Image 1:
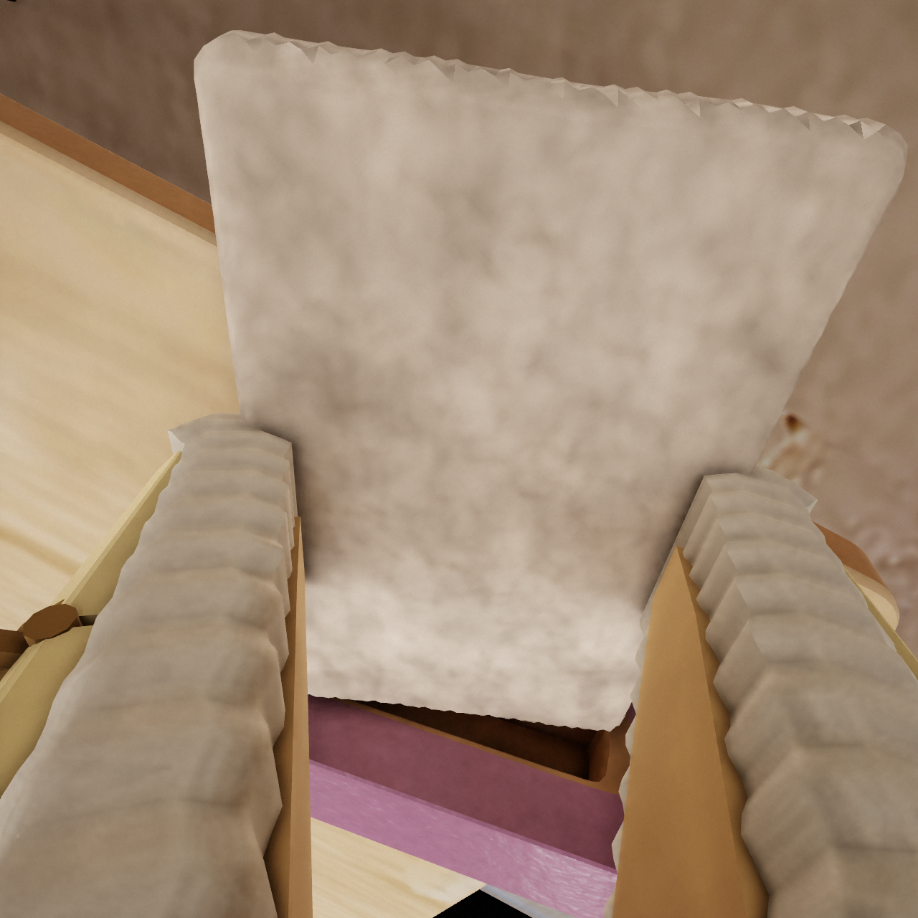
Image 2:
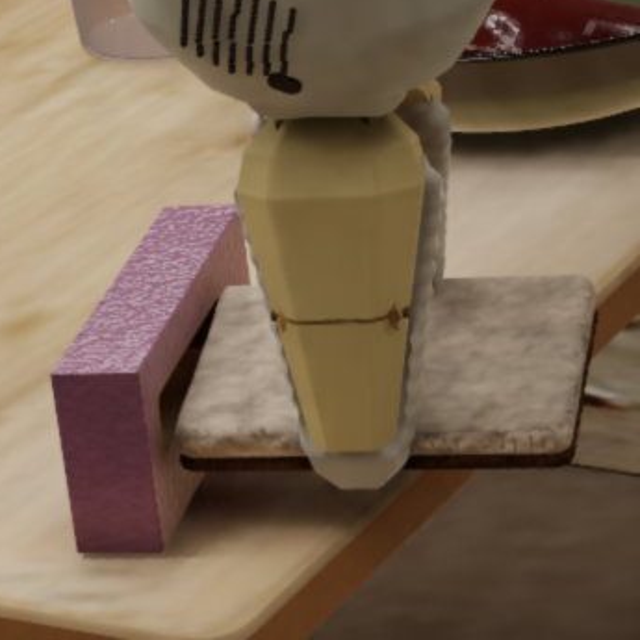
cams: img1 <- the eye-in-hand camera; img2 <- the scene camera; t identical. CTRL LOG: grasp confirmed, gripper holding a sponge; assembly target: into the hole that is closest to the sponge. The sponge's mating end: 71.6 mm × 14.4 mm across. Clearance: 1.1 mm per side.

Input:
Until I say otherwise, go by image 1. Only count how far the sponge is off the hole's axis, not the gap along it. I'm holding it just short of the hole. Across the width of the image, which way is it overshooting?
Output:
To the right.
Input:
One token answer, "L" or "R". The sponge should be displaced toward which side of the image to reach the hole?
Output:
L
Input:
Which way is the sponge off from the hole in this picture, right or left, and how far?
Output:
Right, 2 mm
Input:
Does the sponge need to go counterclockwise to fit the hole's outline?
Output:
No
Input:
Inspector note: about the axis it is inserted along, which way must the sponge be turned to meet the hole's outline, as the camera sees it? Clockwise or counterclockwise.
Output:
clockwise
